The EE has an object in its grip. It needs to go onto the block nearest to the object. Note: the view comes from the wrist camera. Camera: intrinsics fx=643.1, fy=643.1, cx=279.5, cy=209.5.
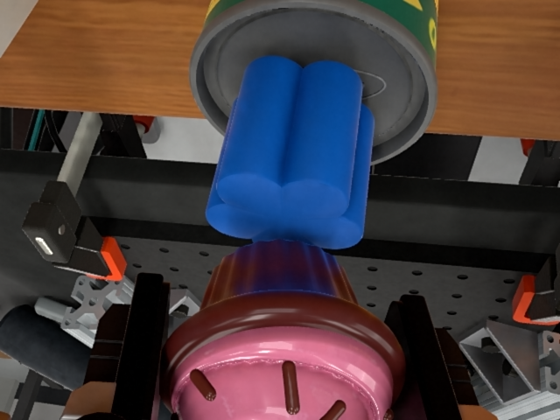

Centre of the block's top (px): [282, 220]
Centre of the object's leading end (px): [278, 285]
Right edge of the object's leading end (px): [346, 289]
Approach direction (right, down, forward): [0.15, -0.84, 0.52]
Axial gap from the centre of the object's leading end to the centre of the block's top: 11.0 mm
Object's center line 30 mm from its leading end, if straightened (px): [256, 410]
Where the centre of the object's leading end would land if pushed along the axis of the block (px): [285, 245]

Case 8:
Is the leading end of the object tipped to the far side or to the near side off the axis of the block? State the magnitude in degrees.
Far side, 17°

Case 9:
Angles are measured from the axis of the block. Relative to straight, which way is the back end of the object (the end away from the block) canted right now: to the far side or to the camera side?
Camera side

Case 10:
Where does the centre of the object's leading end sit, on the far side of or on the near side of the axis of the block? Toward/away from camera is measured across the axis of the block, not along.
Far side

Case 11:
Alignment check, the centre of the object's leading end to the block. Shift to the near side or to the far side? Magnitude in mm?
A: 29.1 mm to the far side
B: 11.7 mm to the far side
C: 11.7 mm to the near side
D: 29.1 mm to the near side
C
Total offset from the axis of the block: 11.8 mm
